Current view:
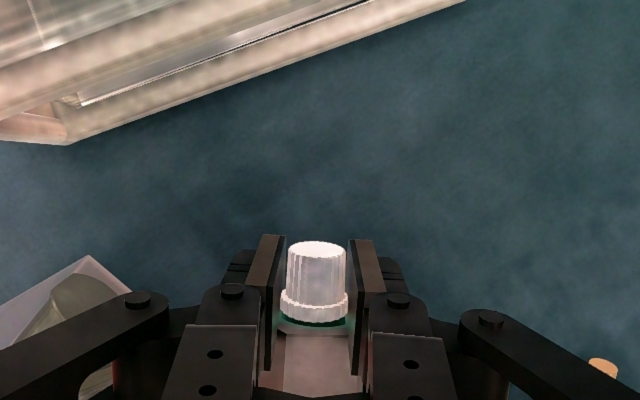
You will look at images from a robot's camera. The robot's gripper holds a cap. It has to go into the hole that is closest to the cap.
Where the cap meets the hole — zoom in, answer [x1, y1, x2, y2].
[260, 230, 400, 370]
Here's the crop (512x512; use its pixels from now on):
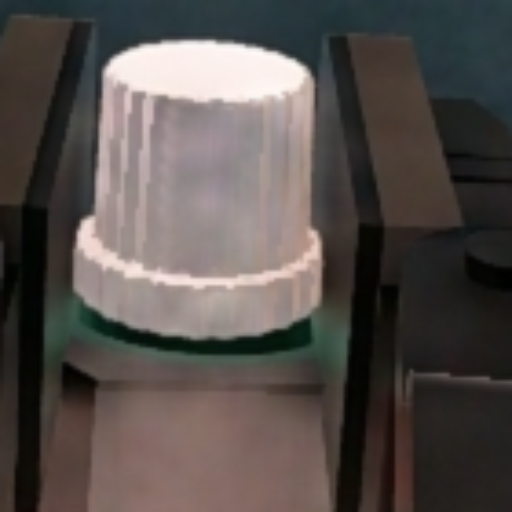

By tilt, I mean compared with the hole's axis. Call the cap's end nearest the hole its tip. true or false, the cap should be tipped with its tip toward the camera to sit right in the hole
true

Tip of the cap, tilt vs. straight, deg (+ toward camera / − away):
-8°

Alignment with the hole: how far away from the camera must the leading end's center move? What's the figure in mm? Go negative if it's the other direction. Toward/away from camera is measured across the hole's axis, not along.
5.4

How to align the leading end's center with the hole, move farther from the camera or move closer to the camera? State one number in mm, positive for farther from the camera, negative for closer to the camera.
5.4

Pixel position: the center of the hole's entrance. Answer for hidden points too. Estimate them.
(203, 314)

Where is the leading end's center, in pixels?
(197, 288)

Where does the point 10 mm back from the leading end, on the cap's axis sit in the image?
(204, 163)

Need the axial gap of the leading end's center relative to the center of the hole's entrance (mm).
3.6

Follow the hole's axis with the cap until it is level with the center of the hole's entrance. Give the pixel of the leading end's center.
(194, 334)

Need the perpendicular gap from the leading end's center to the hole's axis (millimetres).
5.4
